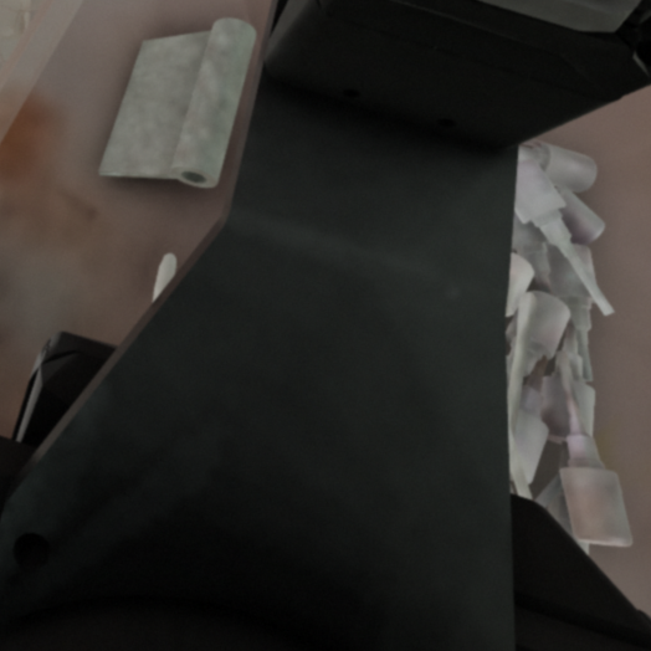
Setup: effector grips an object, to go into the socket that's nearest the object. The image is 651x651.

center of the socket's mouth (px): (193, 177)
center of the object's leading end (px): (171, 253)
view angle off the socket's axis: 69.3°
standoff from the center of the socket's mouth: 21.4 mm
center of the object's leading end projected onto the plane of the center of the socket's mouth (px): (192, 177)
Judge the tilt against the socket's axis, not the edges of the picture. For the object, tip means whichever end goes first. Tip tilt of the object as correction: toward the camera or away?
As correction, the tip should be tilted 8.6° away from the camera.
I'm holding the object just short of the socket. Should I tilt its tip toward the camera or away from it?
Away from the camera.
